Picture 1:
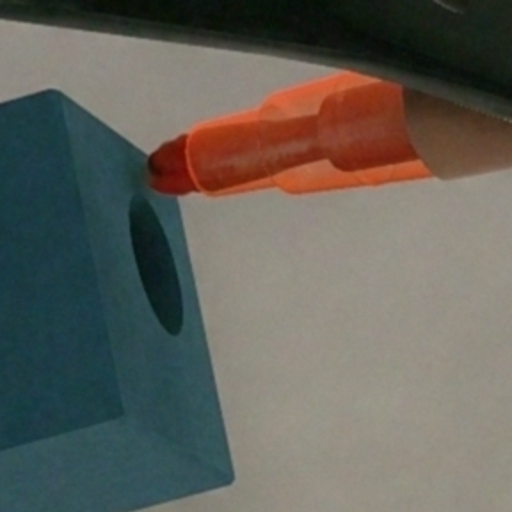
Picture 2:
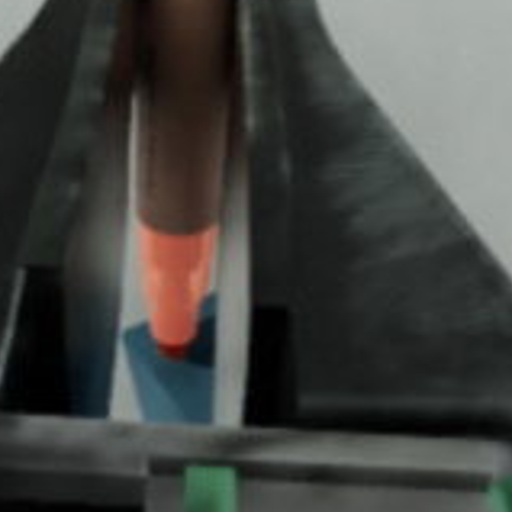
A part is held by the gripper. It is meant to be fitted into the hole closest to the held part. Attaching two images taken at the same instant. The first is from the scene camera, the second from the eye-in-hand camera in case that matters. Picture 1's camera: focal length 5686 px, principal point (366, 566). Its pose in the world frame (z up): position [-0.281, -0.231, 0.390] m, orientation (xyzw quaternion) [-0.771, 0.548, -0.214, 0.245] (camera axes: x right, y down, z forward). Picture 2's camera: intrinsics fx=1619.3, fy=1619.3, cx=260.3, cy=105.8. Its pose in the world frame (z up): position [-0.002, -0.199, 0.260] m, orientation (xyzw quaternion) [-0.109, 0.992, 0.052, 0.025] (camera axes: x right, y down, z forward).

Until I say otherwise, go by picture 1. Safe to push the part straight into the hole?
Not yet. Swing the part's tail end 4° up in the image and 15° away from the camera, pivoting on its leading end. Move the part 7.2 mm down in the image and 1.5 mm toward the camera. Then slide it straight in.
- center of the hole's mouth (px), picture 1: (156, 264)
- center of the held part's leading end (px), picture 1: (143, 175)
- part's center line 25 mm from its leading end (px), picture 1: (416, 118)
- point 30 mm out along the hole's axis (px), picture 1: (510, 165)
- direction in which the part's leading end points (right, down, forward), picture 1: [-0.87, 0.15, 0.47]
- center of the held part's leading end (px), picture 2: (173, 359)
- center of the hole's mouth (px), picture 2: (220, 339)
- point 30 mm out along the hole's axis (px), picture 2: (178, 151)
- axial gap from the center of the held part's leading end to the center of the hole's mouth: 0.6 mm
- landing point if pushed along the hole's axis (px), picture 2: (174, 363)
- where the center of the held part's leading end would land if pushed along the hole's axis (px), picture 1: (136, 177)
